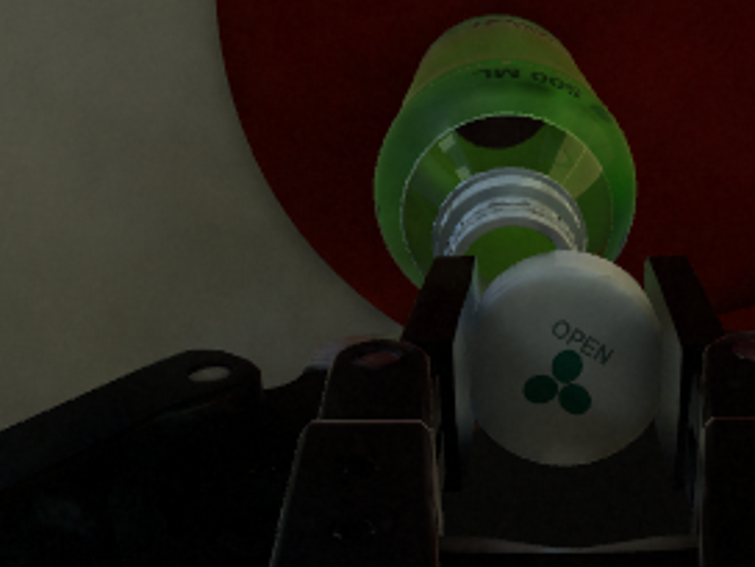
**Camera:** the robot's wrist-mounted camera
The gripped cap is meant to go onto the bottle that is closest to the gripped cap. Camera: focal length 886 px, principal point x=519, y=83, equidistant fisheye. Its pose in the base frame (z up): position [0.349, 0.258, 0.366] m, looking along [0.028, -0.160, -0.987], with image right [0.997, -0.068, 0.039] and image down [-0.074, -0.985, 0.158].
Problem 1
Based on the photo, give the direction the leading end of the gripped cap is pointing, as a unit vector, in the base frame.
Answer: [0.07, -0.21, -0.98]
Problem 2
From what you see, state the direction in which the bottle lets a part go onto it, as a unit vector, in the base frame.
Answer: [0.00, 0.00, -1.00]
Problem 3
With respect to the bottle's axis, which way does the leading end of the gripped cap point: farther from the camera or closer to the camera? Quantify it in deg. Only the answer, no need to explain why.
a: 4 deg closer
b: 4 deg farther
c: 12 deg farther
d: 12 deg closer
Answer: c
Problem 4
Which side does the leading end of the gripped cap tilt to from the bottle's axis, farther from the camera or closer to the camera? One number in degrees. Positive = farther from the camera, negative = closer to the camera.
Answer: +12
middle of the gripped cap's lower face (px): x=564, y=341
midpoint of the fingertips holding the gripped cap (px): x=563, y=314
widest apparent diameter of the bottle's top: 132 px
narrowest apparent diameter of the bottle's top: 120 px
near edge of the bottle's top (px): x=503, y=215
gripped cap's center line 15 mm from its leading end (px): x=564, y=366
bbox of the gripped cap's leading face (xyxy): [470, 249, 658, 429]
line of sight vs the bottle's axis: 22 deg
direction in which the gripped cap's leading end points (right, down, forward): [0.05, 0.05, 1.00]
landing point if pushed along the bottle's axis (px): x=551, y=277
